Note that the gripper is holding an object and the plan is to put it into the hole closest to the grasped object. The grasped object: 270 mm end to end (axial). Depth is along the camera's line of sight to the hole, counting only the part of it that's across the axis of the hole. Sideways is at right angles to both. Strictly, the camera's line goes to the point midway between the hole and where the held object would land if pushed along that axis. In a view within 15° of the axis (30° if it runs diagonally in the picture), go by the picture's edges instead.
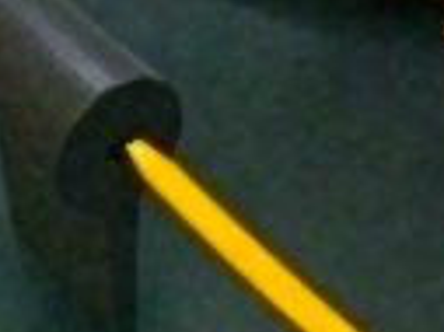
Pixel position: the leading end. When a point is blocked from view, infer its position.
[131, 142]
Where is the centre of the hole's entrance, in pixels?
[122, 148]
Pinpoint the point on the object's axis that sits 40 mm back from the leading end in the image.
[288, 293]
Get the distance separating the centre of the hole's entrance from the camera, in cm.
14.7 cm
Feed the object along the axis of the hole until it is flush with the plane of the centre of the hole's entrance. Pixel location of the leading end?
[107, 120]
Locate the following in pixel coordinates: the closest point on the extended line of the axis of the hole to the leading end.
[146, 170]
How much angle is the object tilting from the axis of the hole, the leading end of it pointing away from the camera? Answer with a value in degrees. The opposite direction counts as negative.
-8
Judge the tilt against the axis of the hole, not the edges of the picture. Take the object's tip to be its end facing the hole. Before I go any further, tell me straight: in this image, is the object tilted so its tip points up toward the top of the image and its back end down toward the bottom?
Yes
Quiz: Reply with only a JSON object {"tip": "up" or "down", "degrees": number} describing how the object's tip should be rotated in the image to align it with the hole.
{"tip": "down", "degrees": 3}
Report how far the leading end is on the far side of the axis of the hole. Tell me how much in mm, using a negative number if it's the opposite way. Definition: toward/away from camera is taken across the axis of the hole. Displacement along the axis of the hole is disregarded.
-9.0
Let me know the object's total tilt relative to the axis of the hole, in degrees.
8 degrees
